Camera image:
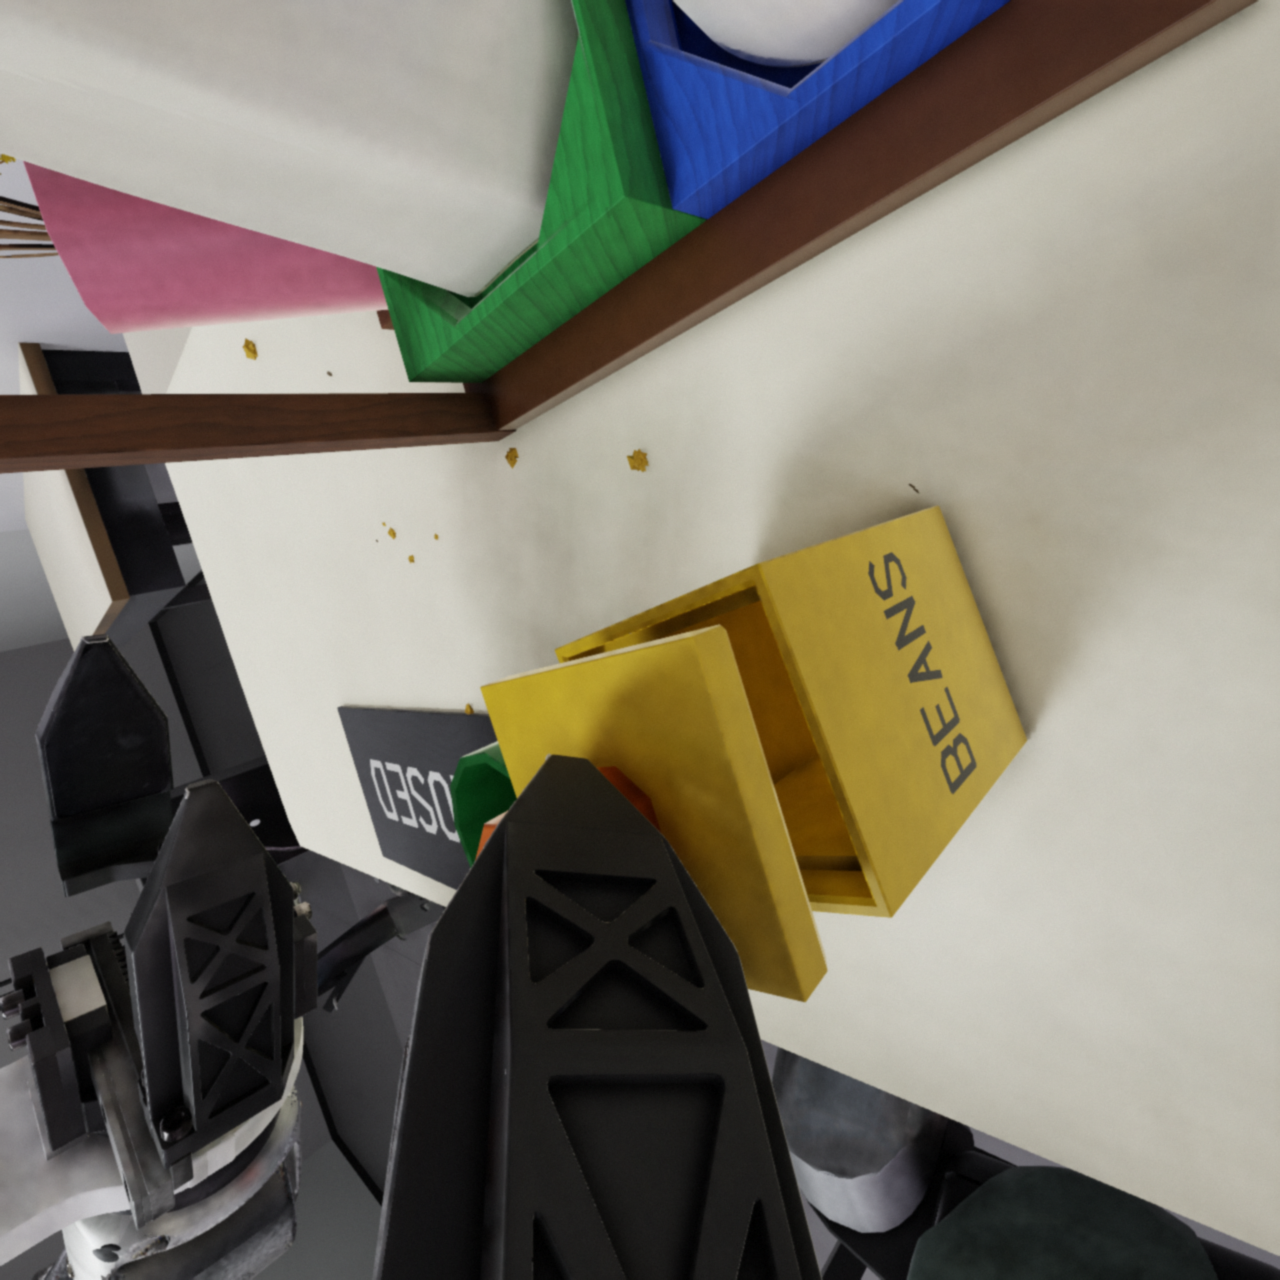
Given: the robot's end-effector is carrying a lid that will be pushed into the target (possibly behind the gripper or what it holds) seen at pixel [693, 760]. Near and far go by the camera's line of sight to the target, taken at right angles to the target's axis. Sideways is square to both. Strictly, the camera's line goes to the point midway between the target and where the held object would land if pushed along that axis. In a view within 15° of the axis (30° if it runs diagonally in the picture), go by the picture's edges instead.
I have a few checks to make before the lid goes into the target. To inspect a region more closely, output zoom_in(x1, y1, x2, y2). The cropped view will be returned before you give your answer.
zoom_in(430, 420, 990, 980)
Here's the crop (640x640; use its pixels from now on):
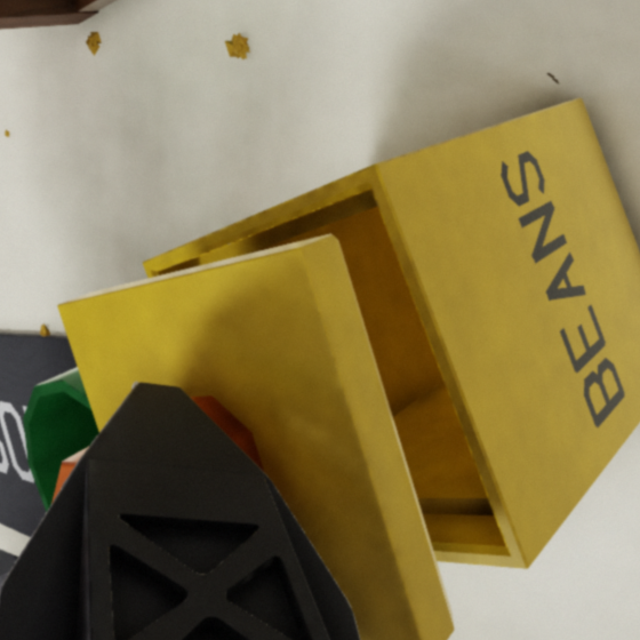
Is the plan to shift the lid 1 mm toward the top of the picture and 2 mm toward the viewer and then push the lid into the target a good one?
Not yet. That move goes the wrong way. Tilt the lid's tail end 3° away from the viewer, pivoting on its leading end. Roll it 5° anticlockwise, as seen from its tail end. Shift the lid 1 mm toward the top of the picture and 2 mm away from the viewer. Then guide it straight in.
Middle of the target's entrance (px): [300, 389]
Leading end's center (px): [254, 430]
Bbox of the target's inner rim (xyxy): [152, 184, 507, 553]
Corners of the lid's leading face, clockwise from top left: [101, 290], [342, 231], [460, 618], [192, 570]
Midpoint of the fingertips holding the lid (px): [151, 447]
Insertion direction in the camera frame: [0.69, -0.26, 0.68]
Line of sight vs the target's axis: 48°
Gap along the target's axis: 13 mm
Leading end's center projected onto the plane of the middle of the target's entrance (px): [315, 391]
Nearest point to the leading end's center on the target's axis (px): [239, 426]
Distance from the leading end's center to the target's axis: 3 mm
